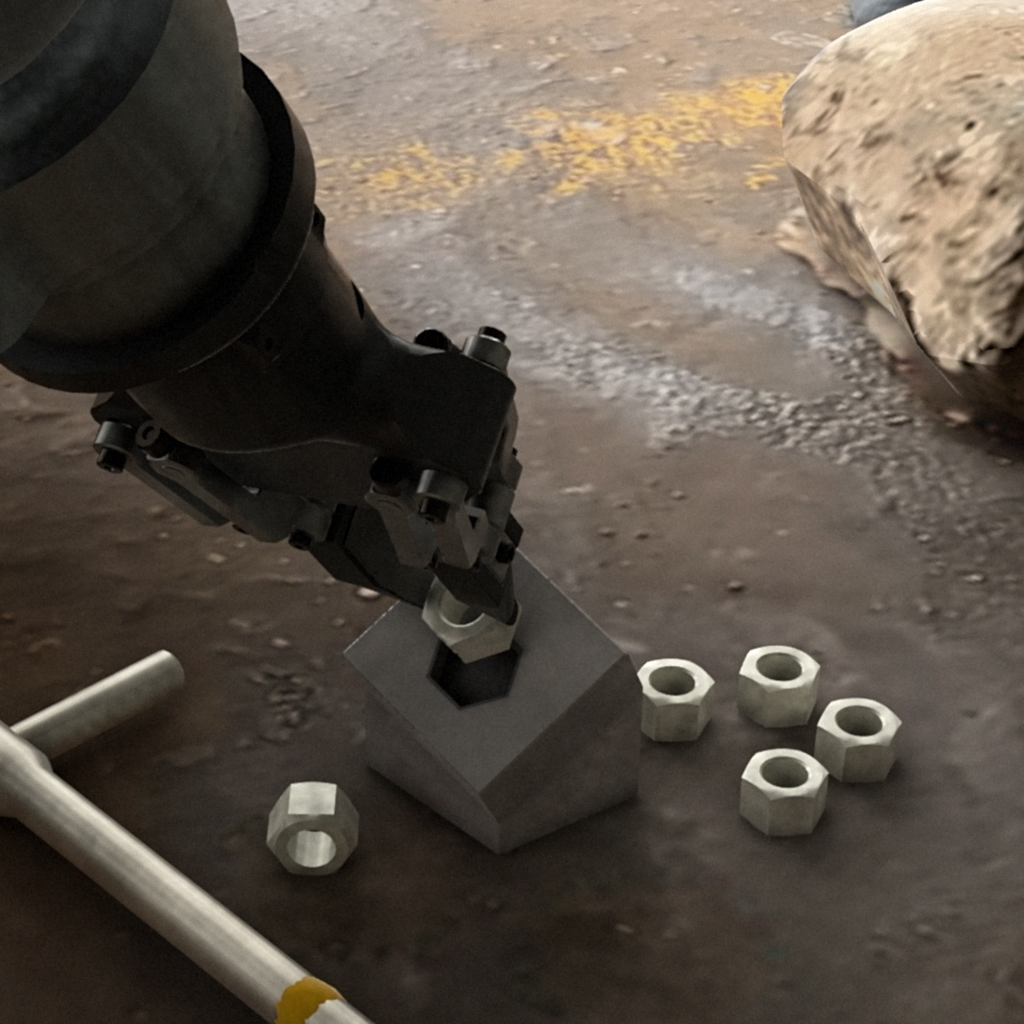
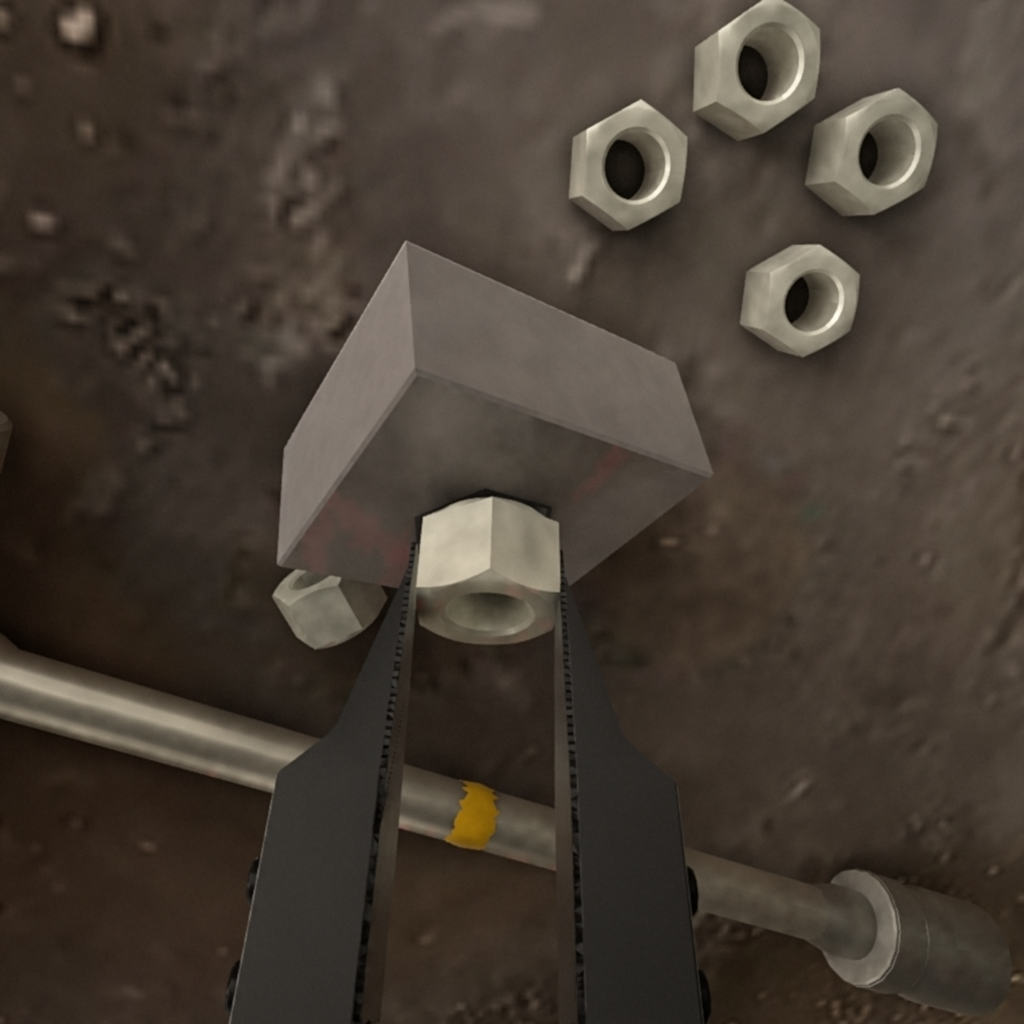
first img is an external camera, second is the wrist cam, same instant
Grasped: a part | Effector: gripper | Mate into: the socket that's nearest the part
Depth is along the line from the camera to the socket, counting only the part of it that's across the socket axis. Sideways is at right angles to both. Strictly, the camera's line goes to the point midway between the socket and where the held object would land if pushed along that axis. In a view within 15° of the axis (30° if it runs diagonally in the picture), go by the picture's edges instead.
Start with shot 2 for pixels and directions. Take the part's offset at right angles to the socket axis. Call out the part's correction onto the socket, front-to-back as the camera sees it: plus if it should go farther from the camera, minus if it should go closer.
+8.6 mm
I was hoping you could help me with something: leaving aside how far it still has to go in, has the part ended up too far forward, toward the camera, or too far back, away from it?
forward
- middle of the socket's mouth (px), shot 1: (474, 663)
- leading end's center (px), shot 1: (481, 623)
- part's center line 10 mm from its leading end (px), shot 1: (468, 608)
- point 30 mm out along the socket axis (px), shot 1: (448, 621)
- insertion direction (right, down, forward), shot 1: [0.19, 0.38, 0.90]
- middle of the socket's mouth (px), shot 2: (483, 533)
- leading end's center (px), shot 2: (490, 532)
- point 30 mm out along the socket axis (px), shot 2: (504, 709)
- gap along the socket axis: 5.5 mm
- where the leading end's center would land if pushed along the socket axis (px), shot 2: (486, 503)
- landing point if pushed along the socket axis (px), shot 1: (486, 631)
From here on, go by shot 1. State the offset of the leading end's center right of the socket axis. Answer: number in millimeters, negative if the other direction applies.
6.5
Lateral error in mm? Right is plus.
6.5 mm
